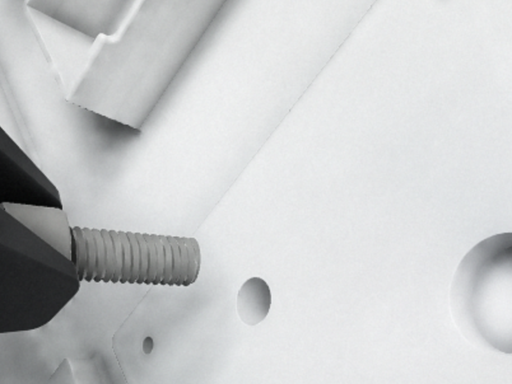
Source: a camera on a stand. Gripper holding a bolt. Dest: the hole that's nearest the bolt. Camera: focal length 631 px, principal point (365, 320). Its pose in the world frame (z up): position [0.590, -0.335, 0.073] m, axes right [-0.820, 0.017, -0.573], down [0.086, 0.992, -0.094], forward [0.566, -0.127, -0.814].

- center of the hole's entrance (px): (252, 301)
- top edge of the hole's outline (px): (257, 277)
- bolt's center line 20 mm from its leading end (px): (62, 252)
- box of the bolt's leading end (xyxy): [180, 237, 201, 286]
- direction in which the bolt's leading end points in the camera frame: [0.78, 0.01, 0.63]
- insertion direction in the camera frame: [0.57, 0.09, 0.81]
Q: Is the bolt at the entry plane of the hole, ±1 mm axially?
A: no
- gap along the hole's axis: 14.9 mm
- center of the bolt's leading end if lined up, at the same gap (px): (188, 290)
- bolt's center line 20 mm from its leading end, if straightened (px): (78, 238)
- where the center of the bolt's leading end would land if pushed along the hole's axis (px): (254, 275)
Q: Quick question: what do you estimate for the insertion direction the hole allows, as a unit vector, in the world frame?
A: [0.00, 0.00, -1.00]
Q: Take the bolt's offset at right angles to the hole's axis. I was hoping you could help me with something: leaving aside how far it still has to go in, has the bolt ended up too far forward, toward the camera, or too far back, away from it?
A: back
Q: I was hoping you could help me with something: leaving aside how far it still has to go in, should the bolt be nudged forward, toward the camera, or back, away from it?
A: forward
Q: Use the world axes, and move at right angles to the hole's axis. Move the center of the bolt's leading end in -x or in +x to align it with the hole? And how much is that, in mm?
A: +x, 0.4 mm
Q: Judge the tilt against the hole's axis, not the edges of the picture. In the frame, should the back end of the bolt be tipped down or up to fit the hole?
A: up
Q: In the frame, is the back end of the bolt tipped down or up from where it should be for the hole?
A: down
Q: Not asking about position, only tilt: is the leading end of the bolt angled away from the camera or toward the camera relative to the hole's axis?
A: toward
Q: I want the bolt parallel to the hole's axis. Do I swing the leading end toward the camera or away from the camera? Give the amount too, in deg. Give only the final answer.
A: away, 15°
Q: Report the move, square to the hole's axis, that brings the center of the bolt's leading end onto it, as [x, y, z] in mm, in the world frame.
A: [0.4, 4.8, 0.0]
